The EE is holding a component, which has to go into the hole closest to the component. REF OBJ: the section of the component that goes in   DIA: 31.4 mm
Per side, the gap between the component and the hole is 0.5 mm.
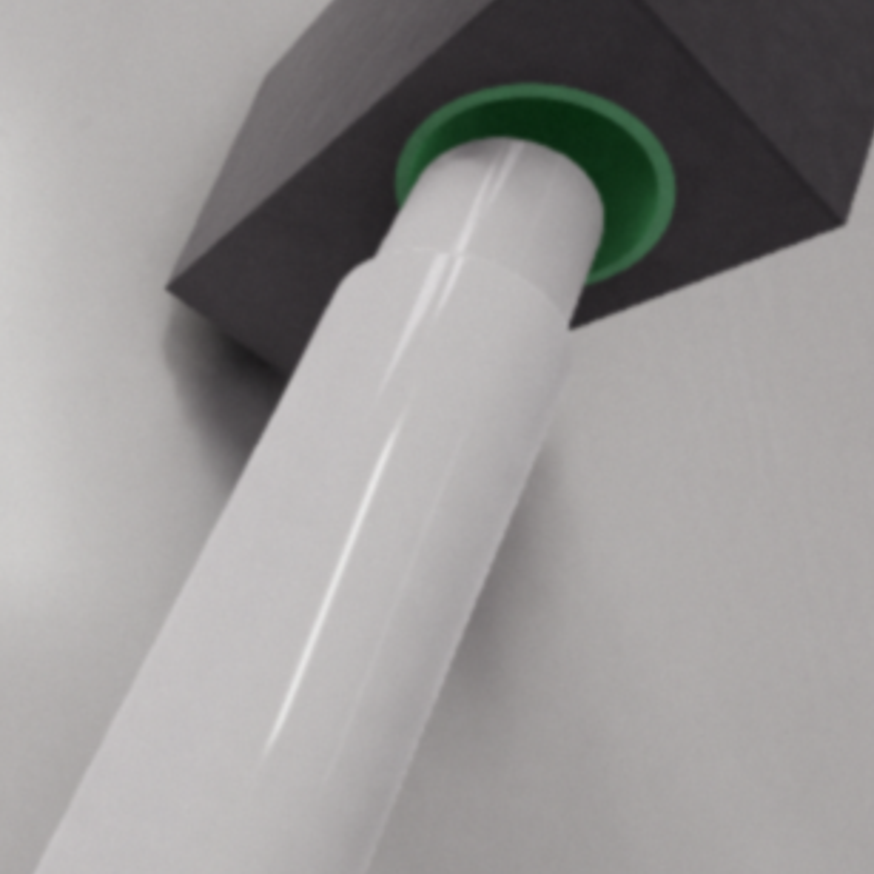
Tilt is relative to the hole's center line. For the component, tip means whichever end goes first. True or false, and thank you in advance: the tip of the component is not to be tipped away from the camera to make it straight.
True
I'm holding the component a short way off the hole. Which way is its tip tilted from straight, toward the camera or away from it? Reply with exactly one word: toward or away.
away
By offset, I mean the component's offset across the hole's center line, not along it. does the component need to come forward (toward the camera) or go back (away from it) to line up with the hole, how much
back, 2 mm
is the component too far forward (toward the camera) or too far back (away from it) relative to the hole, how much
too far forward, 2 mm
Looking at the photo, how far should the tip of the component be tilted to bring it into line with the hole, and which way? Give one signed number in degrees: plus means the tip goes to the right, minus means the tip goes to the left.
-2.6°
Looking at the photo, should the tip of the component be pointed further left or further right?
It should be pointed further left.
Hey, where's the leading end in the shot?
[505, 213]
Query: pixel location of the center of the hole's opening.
[525, 200]
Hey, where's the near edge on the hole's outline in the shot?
[565, 101]
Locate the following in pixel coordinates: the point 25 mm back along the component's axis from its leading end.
[435, 364]
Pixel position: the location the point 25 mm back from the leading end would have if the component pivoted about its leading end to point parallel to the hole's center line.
[442, 370]
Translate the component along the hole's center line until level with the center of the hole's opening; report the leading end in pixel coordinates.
[516, 186]
